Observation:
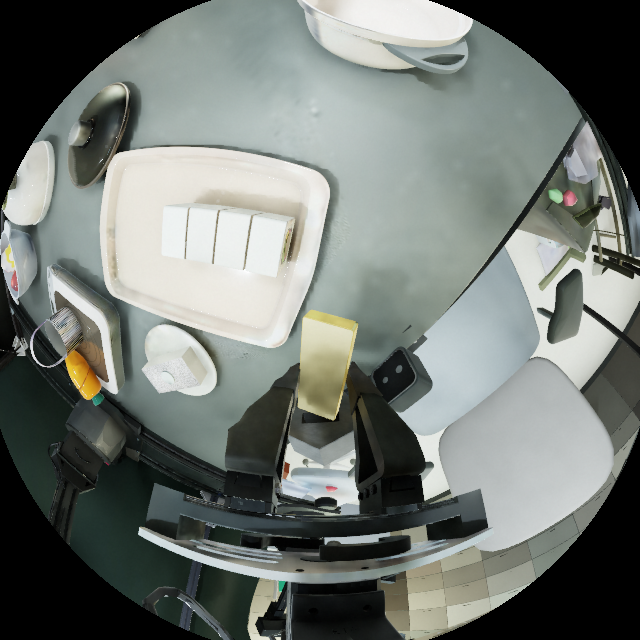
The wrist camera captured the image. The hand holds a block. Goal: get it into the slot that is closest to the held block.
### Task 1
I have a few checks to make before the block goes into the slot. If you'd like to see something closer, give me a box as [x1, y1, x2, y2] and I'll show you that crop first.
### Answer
[180, 290, 370, 480]
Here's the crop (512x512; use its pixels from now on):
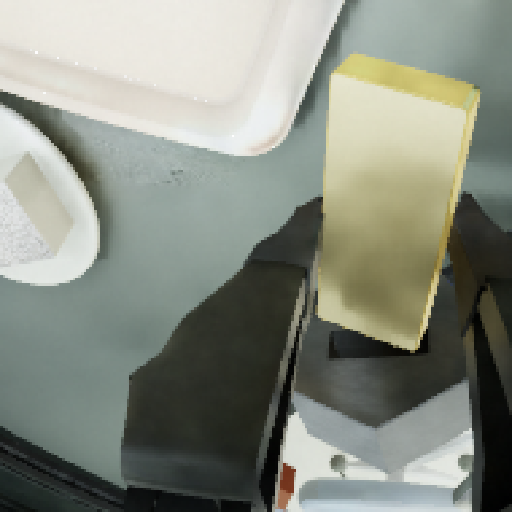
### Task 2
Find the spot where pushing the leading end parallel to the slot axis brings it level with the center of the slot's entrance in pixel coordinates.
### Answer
(379, 349)
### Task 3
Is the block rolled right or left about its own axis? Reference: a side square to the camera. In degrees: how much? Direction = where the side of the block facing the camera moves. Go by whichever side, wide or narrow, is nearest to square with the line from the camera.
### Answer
15 degrees left
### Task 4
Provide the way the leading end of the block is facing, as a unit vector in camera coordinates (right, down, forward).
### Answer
[-0.09, 0.86, 0.50]
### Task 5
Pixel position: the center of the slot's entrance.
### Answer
(378, 342)
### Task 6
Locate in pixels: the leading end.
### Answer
(371, 322)
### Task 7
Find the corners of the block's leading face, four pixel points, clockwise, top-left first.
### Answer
(331, 292), (426, 326), (415, 353), (316, 317)
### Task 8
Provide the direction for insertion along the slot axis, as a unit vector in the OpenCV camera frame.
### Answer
[0.16, 0.87, 0.47]
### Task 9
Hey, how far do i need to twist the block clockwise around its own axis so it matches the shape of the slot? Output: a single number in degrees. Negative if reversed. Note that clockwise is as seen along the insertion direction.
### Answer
-19
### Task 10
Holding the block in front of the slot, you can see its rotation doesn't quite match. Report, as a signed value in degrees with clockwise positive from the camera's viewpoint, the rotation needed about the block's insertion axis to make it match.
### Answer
-19 degrees
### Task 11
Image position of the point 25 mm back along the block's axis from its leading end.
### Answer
(380, 261)
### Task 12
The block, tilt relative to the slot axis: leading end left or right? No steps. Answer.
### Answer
Left
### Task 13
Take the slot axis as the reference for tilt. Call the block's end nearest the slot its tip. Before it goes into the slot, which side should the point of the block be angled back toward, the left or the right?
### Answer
It should be angled back toward the right.
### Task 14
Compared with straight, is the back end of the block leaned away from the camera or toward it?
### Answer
Toward the camera
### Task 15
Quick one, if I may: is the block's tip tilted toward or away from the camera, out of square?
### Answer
Away
